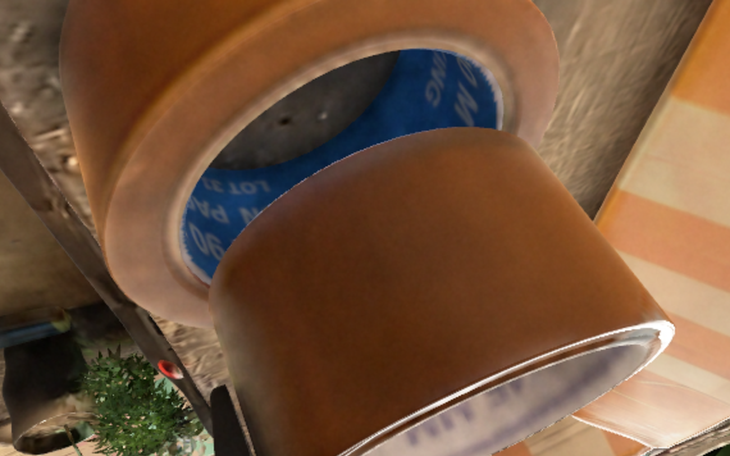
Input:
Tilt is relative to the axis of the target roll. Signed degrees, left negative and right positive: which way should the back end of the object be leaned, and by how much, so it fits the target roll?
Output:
+3°
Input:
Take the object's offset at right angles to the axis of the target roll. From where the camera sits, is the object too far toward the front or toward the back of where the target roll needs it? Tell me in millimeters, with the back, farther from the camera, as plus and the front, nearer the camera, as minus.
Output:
+19.6 mm
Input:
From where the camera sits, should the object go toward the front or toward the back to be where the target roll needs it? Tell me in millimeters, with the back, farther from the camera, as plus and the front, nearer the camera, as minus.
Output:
-19.6 mm
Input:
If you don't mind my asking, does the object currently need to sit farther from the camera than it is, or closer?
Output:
closer
